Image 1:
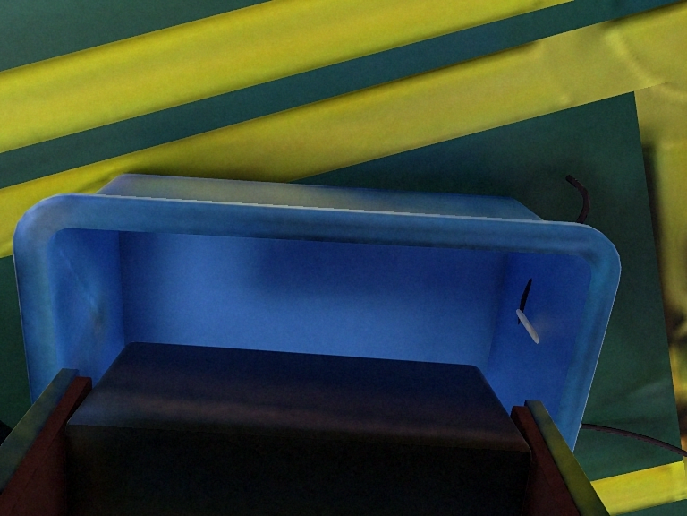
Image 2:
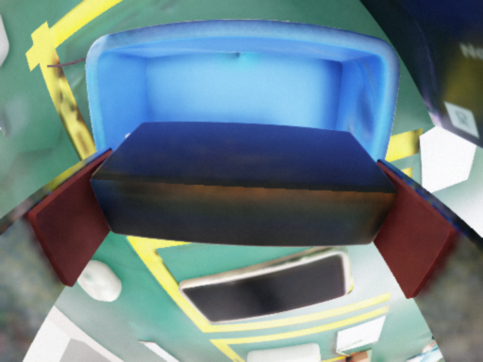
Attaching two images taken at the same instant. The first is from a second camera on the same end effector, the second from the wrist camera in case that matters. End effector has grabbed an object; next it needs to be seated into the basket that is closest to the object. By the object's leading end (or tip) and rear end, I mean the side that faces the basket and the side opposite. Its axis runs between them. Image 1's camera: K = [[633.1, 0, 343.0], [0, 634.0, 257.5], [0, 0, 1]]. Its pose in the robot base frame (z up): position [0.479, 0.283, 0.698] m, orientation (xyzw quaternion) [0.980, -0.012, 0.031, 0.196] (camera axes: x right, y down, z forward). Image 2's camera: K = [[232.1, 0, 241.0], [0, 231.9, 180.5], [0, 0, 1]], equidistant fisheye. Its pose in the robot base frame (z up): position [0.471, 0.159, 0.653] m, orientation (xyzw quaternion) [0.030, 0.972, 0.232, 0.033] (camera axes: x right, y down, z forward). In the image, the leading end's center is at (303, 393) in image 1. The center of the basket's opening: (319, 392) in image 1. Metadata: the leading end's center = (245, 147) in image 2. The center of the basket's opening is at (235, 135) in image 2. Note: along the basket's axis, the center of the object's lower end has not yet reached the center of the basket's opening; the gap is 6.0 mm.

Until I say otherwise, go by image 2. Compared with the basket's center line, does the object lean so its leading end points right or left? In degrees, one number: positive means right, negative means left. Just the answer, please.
-3
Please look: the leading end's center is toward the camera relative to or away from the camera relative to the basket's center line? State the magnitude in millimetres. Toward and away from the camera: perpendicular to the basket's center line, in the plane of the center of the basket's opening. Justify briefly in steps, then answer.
Image 2: leading end at (245, 147), basket at (235, 135)
Image 1: leading end at (303, 393), basket at (319, 392)
Let g be the gap along the axis, d the offset away from image 2's camera, and s the offset to the right in image 2
s ≈ 5.1 mm
In image 2 it looks 4.0 mm out along the axis: 0.28 g + 0.96 d - 0.09 s = 4.0
In image 1 it looks 0.0 mm out along the axis: 0.57 g - 0.8 d - 0.22 s = 0.0
Solving: g = 6.0 mm, d = 2.9 mm
Final answer: 2.9 mm away
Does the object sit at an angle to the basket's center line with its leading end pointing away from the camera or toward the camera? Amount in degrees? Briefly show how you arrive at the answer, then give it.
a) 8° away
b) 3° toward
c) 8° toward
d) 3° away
If it were straight, the object would be seen about 19° from end-on
It's seen about 27° from end-on
Its rear end leans 27 - 19 = 8° away from the camera, so its leading end points toward the camera
Final answer: c
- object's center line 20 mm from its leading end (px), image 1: (302, 433)
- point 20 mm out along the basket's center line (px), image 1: (321, 441)
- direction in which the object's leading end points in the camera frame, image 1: [-0.05, -0.24, 0.97]
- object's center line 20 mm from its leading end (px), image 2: (244, 174)
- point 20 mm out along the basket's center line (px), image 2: (231, 150)
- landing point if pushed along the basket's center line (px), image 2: (246, 143)
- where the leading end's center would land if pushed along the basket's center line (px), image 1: (302, 380)
